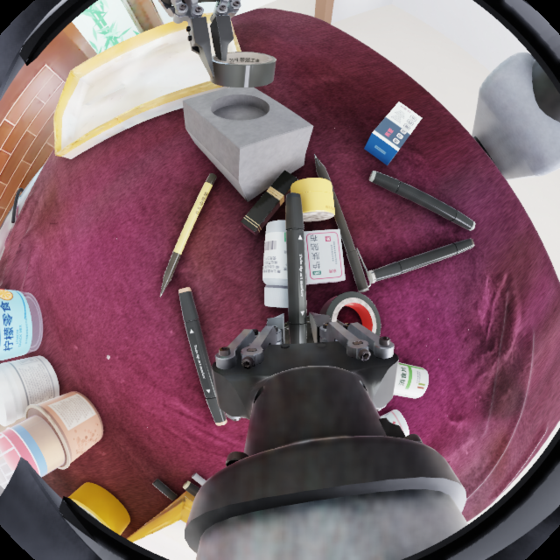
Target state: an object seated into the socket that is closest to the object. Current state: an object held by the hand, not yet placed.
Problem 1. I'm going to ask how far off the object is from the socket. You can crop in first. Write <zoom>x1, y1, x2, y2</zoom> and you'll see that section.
<zoom>190, 40, 300, 150</zoom>
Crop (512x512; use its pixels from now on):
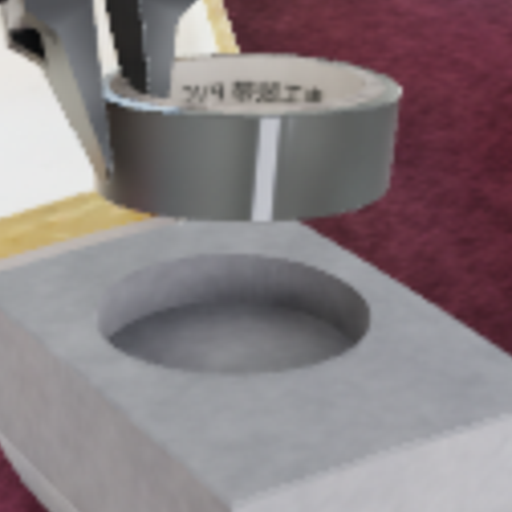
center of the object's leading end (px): (241, 178)
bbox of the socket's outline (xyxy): [93, 253, 370, 374]
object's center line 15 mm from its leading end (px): (245, 110)
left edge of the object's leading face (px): (94, 182)
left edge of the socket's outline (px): (94, 308)
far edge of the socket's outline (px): (236, 253)
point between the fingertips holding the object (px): (132, 187)
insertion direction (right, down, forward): [-0.15, 0.40, 0.90]
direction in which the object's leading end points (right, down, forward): [-0.12, 0.46, 0.88]
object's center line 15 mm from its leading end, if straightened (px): (247, 111)
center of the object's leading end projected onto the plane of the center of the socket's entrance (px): (232, 307)

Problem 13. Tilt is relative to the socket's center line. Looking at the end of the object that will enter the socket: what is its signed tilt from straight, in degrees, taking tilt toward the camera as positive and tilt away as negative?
4°

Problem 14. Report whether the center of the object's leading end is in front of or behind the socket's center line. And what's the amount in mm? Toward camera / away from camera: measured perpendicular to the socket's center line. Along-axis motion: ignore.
0.8 mm behind

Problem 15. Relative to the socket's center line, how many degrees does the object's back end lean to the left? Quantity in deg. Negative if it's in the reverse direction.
1
